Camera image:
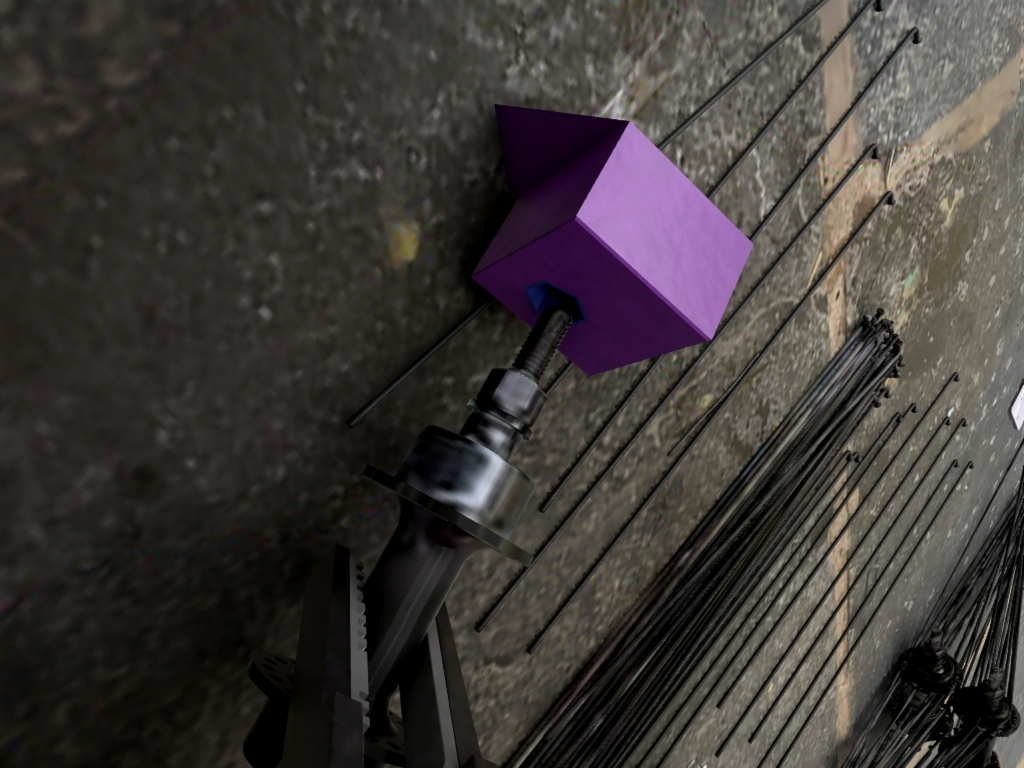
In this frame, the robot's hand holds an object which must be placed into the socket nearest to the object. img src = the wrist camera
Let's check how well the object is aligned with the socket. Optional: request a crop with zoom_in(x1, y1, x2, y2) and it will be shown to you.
zoom_in(430, 250, 680, 500)
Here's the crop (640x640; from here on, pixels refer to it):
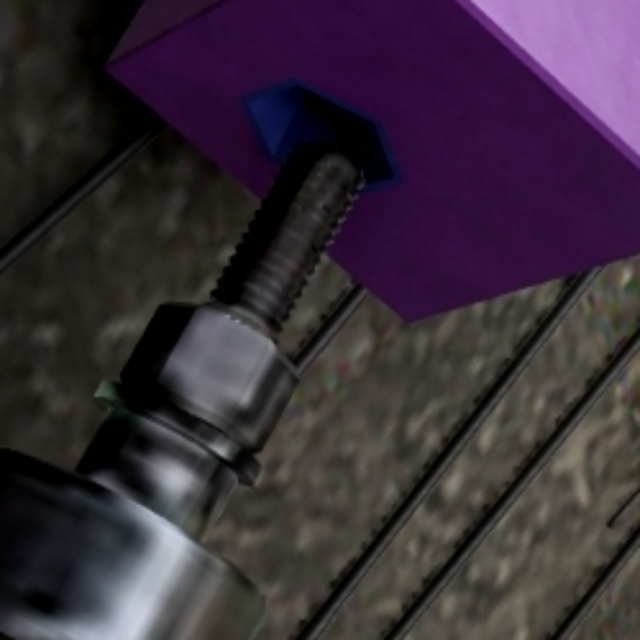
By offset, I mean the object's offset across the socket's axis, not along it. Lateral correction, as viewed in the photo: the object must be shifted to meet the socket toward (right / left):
Left
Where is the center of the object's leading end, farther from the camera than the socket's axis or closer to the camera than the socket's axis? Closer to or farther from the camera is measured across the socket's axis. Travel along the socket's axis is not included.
closer
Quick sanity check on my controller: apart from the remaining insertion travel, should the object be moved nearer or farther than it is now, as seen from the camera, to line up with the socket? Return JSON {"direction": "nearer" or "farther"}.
{"direction": "farther"}
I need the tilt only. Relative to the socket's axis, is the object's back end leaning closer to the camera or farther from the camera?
farther
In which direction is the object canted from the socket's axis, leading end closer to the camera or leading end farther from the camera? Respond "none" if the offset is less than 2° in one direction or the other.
closer
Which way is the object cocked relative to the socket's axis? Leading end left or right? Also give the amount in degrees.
0.4° right
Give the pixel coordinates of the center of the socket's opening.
(321, 139)
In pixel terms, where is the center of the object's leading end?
(332, 156)
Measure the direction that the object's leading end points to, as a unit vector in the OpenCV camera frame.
[0.48, -0.86, 0.19]
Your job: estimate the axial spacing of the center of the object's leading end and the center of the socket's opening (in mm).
2.1
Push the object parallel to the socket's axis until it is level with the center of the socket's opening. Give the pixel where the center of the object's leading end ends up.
(342, 138)
